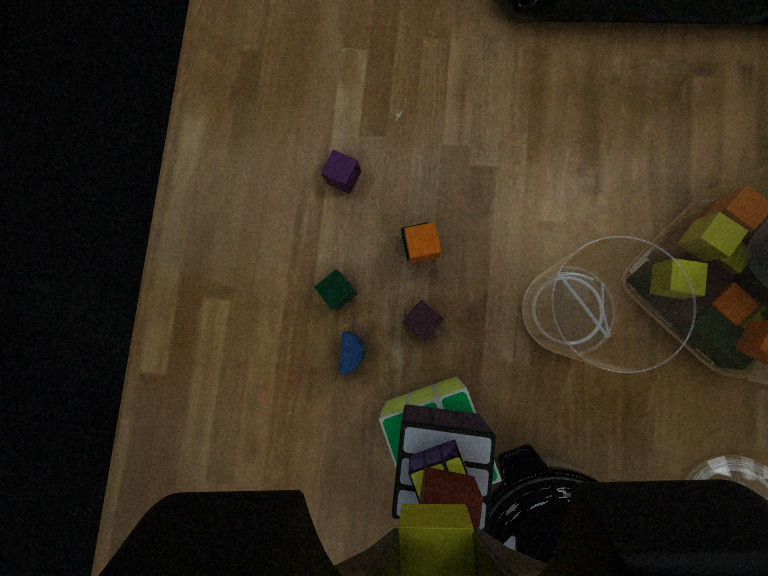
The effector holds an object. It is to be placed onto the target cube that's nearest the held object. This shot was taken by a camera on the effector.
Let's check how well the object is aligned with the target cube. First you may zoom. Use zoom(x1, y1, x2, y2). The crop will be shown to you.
zoom(360, 406, 530, 576)
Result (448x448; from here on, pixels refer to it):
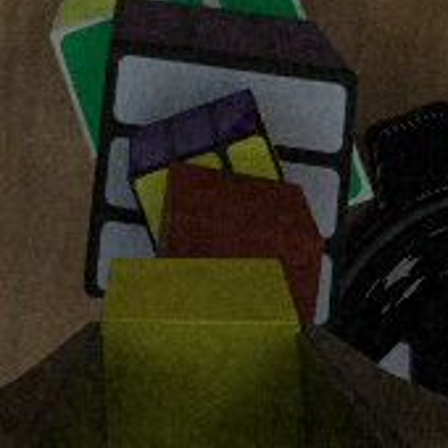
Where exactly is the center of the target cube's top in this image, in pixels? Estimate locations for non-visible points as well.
(237, 306)
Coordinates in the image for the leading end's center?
(198, 351)
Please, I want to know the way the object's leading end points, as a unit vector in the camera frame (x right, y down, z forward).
[0.10, 0.22, 0.97]
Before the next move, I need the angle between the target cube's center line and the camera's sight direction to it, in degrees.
25°
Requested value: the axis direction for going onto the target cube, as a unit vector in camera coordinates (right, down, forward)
[0.08, 0.11, 0.99]
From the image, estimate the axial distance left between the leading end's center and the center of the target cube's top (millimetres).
17.9 mm
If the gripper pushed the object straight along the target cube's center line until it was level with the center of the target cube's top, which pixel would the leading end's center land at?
(193, 293)
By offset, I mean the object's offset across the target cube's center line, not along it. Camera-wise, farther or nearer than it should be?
Nearer
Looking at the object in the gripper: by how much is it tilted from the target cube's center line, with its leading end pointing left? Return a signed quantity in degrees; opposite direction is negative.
0
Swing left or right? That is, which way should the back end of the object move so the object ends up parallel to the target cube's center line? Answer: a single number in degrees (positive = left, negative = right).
0
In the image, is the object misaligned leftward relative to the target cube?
Yes
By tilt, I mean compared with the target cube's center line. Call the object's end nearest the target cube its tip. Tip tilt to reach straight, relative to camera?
7° toward the camera.
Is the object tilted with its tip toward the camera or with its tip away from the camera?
It's tilted 7° with its tip away from the camera.
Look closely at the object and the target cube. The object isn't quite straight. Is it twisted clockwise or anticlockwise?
anticlockwise
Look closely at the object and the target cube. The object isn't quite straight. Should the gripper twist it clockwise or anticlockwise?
clockwise
